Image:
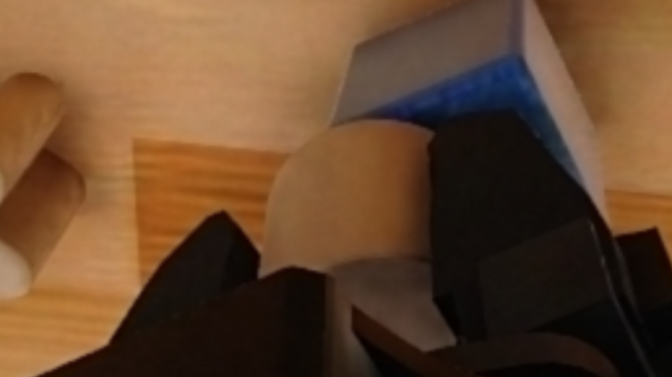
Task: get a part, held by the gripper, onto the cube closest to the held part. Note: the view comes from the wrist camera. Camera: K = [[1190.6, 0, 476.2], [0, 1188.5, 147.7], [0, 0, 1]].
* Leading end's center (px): (378, 213)
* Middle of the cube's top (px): (468, 192)
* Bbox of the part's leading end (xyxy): [268, 117, 488, 300]
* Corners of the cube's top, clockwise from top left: (318, 140), (520, 57), (613, 243), (423, 311)
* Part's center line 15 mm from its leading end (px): (379, 280)
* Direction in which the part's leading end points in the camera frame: [-0.08, -0.50, 0.86]
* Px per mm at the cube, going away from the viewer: 6.4
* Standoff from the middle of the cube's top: 2.4 mm
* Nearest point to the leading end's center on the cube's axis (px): (467, 202)
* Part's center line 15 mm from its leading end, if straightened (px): (364, 280)
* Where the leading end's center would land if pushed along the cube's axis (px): (380, 203)

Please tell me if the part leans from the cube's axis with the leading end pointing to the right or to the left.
Left

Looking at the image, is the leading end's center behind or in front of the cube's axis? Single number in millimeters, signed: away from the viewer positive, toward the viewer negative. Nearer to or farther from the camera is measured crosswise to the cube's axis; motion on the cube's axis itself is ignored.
+3.9

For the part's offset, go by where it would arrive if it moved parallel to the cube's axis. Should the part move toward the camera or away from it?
toward
